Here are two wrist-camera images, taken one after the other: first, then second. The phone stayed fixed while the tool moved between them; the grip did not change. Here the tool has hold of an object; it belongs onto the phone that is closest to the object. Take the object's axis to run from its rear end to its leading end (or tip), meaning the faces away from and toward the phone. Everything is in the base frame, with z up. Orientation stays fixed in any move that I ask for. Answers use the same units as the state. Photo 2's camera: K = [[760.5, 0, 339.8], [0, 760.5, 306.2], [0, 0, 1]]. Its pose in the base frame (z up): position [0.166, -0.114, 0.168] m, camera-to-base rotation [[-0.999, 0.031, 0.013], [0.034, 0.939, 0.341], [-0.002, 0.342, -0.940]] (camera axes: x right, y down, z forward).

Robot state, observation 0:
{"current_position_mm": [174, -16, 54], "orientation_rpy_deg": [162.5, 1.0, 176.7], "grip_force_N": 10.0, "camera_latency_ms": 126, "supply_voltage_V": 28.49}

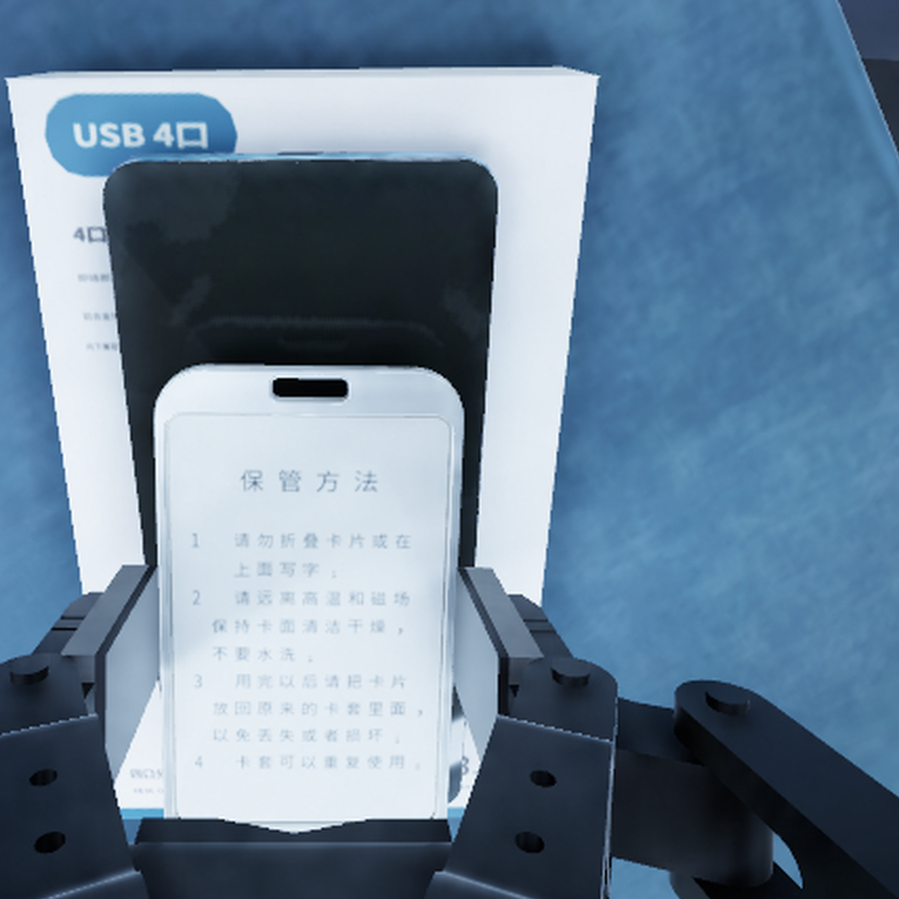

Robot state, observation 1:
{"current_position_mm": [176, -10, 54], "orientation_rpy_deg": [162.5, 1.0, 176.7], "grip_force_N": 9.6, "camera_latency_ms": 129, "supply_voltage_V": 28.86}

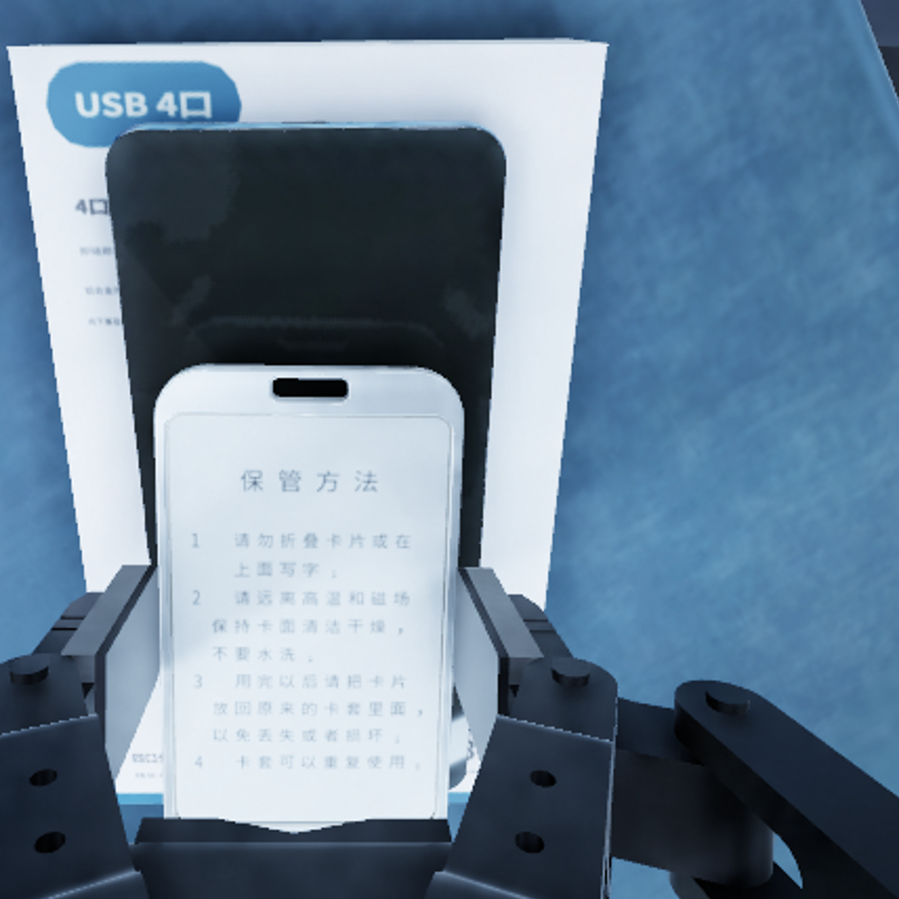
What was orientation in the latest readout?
[162.5, 1.0, 176.7]
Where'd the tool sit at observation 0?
[174, -16, 54]
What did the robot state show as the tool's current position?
[176, -10, 54]
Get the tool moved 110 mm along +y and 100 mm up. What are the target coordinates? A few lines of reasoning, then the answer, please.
Now at [176, -10, 54]
Move by [0, 110, 100]
x: 176 + 0 = 176
y: -10 + 110 = 100
z: 54 + 100 = 154
Answer: [176, 100, 154]
